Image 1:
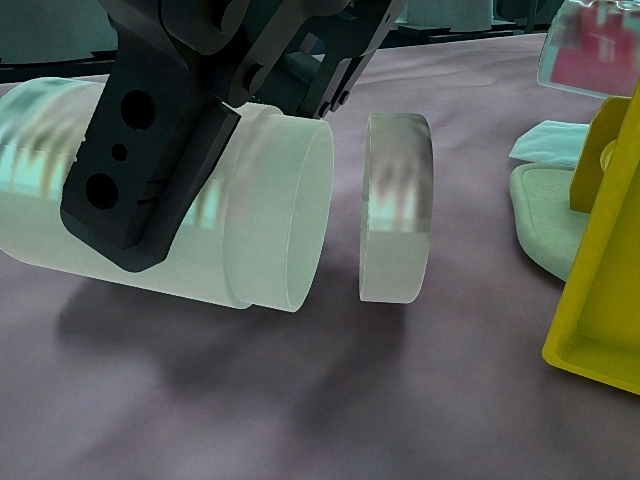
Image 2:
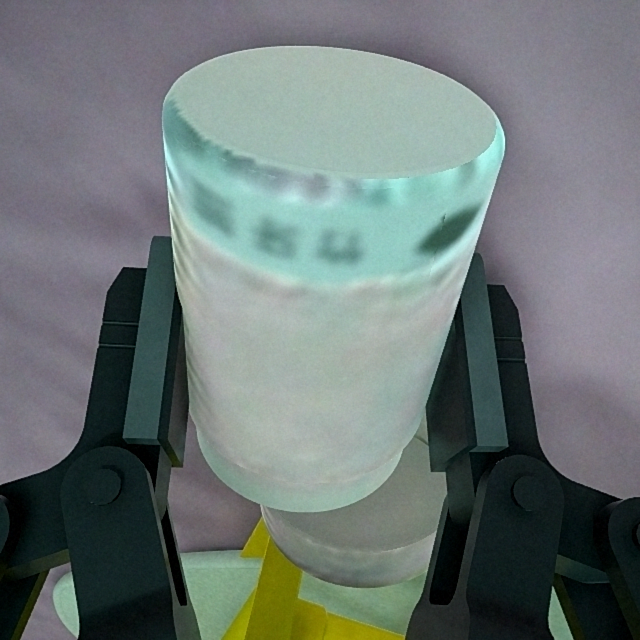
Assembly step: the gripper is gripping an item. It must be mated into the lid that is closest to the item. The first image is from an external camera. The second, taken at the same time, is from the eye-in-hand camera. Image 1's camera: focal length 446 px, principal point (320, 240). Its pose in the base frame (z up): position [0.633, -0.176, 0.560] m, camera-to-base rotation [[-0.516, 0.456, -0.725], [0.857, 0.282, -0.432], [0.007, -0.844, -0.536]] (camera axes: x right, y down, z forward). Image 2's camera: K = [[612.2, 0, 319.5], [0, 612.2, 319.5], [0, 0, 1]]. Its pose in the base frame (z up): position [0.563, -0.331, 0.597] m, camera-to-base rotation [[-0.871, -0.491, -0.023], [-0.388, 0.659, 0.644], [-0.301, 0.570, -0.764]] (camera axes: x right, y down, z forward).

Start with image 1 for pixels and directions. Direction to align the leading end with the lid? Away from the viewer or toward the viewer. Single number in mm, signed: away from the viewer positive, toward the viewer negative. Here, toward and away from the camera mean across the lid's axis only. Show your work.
Image 1: leading end at (313, 218), lid at (364, 208)
Image 2: leading end at (301, 419), lid at (361, 458)
Let g be the gap along the axis, d the offset away from image 1's camera, and s the offset downward in image 1
s ≈ 3.2 mm
In image 1 it looks 12.3 mm out along the axis: 1.0 g + 0.04 d = 12.3
In image 2 it looks -13.3 mm across the axis (right is positive): 0.97 d - 0.24 s = -13.3
Solving: g = 12.8 mm, d = -12.9 mm
Answer: 12.9

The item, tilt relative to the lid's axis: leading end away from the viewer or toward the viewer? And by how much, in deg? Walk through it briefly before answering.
Leading end at (313, 218)
50 mm back along its center line: (128, 186)
If it were straight, that would be at (114, 209)
The difference has a component of 11.1 px away from the viewer
At about 1.97 px/mm, that's 11.1 / 1.97 = 5.6 mm
Its back end leans asin(5.6 / 50) = 6° that way, so its leading end points toward the viewer
Answer: 6° toward

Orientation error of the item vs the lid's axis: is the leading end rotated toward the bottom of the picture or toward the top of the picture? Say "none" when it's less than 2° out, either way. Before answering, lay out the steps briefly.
Leading end at (313, 218)
50 mm back along its center line: (128, 186)
If it were straight, that would be at (114, 209)
The difference has a component of 24.0 px toward the top of the picture
At about 3.9 px/mm, that's 24.0 / 3.9 = 6.2 mm
Its back end leans asin(6.2 / 50) = 7° that way, so its leading end points toward the bottom of the picture
Answer: down

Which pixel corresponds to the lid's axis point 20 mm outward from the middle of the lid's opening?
(291, 205)

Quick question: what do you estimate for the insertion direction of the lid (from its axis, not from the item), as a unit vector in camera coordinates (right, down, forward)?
[1.00, 0.05, -0.06]

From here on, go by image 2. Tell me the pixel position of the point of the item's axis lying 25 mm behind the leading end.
(310, 338)

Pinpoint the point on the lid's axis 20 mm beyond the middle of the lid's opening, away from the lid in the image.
(361, 395)

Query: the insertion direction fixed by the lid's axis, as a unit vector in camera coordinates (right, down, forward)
[0.04, 0.81, 0.59]

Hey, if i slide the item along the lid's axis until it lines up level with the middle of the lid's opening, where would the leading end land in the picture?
(305, 458)

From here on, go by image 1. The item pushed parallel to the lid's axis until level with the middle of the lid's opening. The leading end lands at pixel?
(365, 220)
